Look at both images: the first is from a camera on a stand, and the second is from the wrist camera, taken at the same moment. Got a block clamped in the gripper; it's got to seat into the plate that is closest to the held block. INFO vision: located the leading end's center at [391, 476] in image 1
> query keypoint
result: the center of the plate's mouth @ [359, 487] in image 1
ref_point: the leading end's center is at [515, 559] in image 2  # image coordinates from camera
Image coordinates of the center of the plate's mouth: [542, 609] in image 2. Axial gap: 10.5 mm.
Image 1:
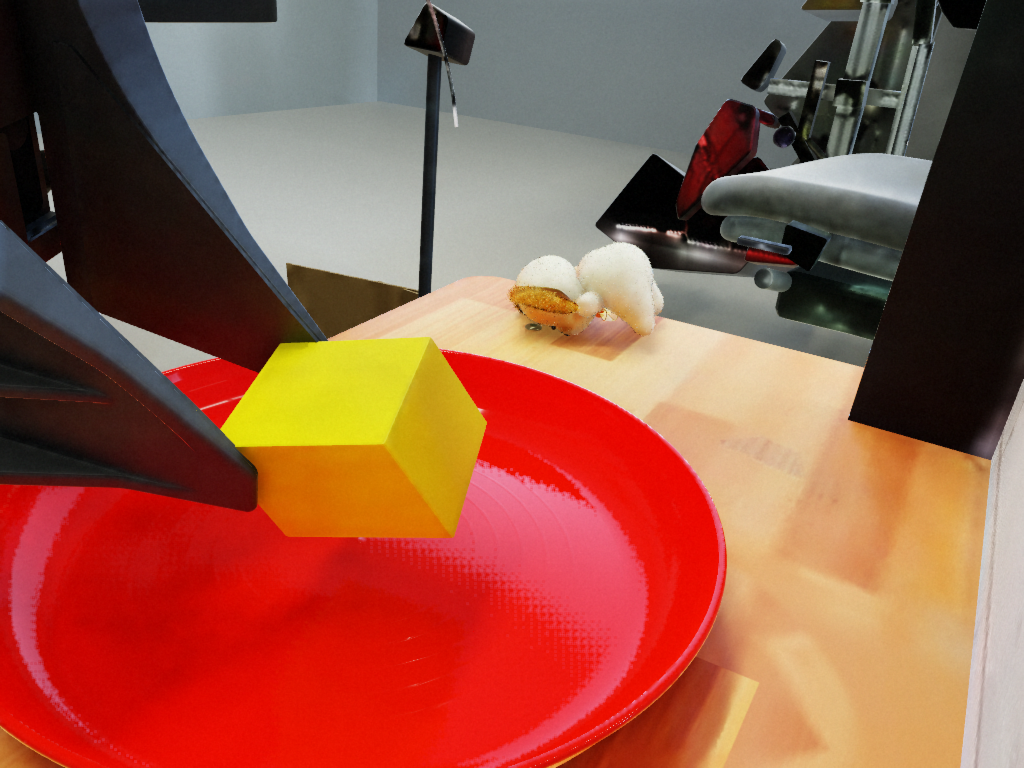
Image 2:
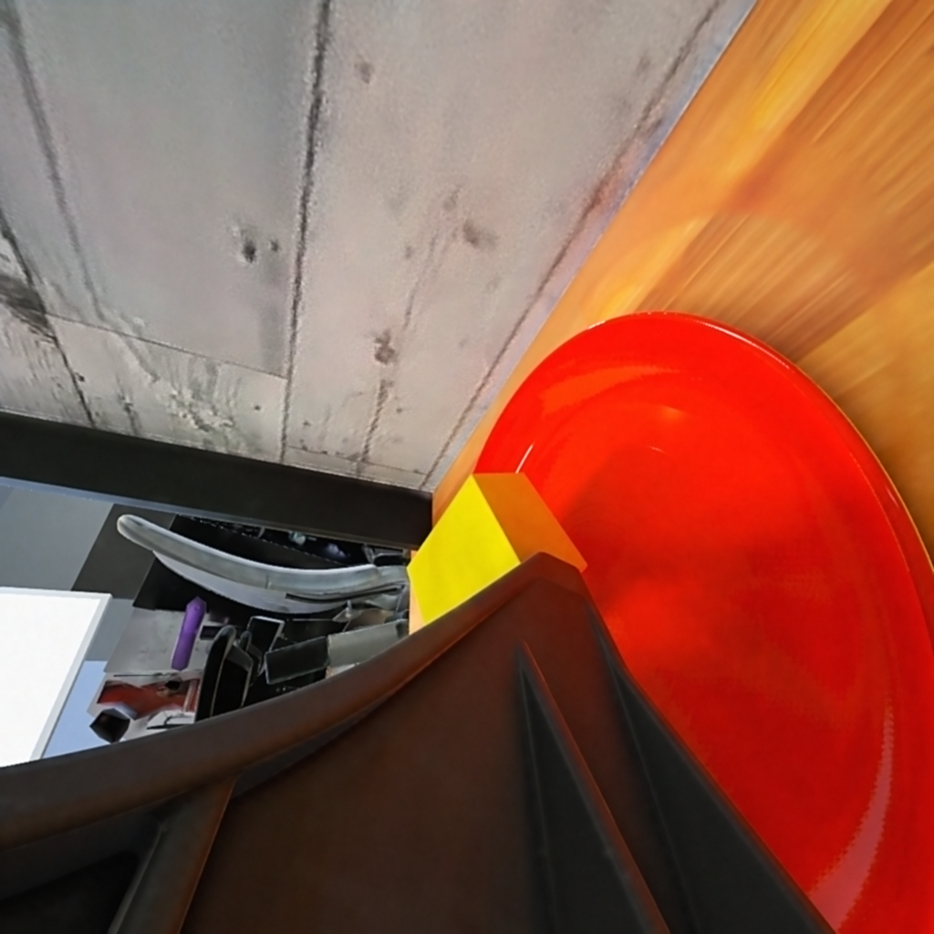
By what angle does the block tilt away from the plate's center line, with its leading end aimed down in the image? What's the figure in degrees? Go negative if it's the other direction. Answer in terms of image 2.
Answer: -1

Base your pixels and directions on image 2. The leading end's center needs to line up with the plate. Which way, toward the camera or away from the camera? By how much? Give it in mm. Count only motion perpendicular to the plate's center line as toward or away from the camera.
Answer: Toward, 0.4 mm

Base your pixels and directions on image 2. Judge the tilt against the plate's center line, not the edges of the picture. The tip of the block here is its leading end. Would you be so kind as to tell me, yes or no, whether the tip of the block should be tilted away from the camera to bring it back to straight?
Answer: No

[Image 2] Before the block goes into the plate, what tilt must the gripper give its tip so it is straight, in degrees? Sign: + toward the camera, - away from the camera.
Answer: +15°

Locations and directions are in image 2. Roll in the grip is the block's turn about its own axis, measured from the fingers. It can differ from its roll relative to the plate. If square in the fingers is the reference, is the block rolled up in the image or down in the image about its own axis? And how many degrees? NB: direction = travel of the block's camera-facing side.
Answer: Up, 6 degrees
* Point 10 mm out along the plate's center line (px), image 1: [359, 453]
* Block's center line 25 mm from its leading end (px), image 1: [366, 391]
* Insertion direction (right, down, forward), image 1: [-0.07, 0.90, 0.43]
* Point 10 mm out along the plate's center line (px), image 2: [514, 607]
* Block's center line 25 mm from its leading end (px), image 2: [450, 551]
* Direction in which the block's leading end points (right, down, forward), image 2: [0.79, 0.21, 0.57]
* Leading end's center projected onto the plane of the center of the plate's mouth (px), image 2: [544, 562]
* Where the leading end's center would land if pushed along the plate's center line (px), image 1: [391, 514]

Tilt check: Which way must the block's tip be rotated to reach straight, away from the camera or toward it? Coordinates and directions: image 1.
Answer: The tip must be rotated 7° toward the camera.
